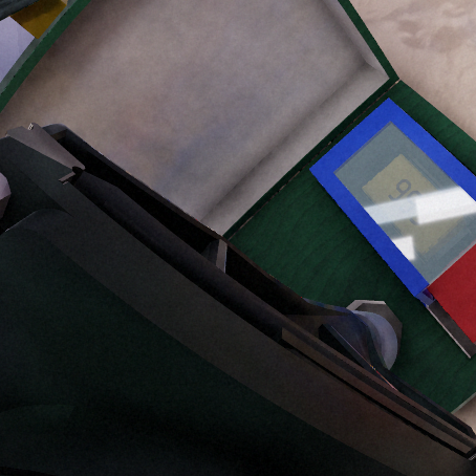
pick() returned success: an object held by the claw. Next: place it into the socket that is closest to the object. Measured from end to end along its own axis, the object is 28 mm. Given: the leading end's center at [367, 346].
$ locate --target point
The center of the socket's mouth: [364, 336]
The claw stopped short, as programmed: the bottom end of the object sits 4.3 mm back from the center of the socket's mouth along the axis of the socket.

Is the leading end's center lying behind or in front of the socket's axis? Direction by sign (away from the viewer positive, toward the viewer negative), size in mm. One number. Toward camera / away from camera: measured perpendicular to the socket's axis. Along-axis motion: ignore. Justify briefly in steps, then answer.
Leading end at [367, 346], socket at [364, 336]
Gap along the axis ≈ 4.3 mm
Pushed straight in, it lands at [370, 347]
Its miss has a component of 9.0 px toward the viewer
Scale that way ≈ 2.41 px/mm
Offset = 9.0 / 2.41 = 3.7 mm
Answer: -3.7
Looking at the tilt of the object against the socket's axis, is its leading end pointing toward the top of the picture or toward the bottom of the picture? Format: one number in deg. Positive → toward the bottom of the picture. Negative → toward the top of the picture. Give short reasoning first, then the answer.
Leading end at [367, 346]
10 mm back along its center line: [354, 346]
If it were straight, that would be at [357, 344]
The difference has a component of 3.1 px toward the bottom of the picture
At about 2.77 px/mm, that's 3.1 / 2.77 = 1.1 mm
Its rear end leans asin(1.1 / 10) = 6° that way, so its leading end points toward the top of the picture
Answer: -6
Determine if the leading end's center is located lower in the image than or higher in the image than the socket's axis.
lower
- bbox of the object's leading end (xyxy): [337, 312, 398, 380]
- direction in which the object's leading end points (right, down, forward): [0.47, 0.23, 0.85]
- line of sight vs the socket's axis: 22°
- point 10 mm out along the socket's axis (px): [354, 334]
